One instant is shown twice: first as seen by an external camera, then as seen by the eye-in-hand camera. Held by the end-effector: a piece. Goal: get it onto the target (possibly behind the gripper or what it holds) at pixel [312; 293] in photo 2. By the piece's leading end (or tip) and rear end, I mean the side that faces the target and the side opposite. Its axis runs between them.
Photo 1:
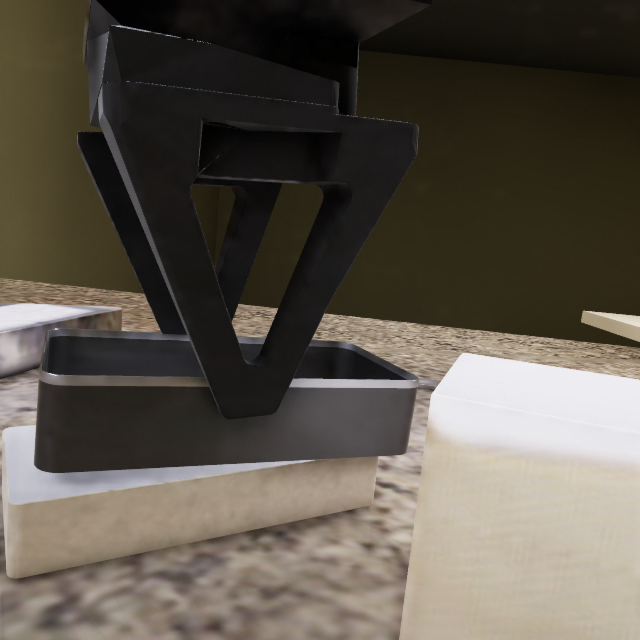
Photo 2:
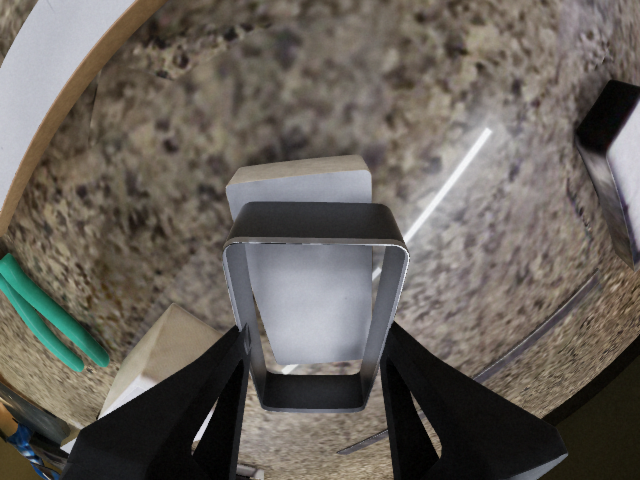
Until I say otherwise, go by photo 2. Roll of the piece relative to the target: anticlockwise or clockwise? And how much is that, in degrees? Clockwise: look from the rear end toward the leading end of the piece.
7 degrees clockwise

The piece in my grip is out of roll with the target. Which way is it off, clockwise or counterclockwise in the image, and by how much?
Clockwise, by 7°.

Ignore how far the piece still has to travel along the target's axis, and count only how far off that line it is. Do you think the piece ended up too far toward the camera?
No

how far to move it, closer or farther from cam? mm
closer, 8.7 mm

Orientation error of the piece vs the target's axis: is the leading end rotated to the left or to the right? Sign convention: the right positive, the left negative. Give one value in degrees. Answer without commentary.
1

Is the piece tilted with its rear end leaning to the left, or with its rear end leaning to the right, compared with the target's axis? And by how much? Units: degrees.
1 degree left

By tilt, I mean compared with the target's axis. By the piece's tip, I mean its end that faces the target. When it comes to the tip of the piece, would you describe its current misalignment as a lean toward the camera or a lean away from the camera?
Toward

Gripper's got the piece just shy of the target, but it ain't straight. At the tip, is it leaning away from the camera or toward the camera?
Toward

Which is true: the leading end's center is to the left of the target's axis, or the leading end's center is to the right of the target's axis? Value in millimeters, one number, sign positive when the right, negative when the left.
0.5
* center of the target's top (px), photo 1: [198, 439]
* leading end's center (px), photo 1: [227, 427]
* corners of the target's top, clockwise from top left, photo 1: [1, 426], [306, 402], [384, 451], [5, 506]
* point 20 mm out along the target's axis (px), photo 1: [202, 375]
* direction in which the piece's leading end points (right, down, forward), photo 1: [-0.13, 0.98, 0.15]
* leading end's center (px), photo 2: [314, 313]
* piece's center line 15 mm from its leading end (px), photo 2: [313, 341]
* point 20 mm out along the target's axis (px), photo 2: [313, 329]
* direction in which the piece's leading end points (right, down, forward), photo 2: [-0.01, -0.55, 0.83]
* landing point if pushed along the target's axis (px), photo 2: [314, 308]
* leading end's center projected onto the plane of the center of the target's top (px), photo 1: [226, 436]

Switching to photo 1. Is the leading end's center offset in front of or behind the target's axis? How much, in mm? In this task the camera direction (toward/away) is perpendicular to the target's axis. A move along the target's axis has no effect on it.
2.9 mm behind

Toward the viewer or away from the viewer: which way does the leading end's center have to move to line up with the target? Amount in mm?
2.9 mm toward

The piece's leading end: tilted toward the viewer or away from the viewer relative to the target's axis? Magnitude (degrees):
0 degrees
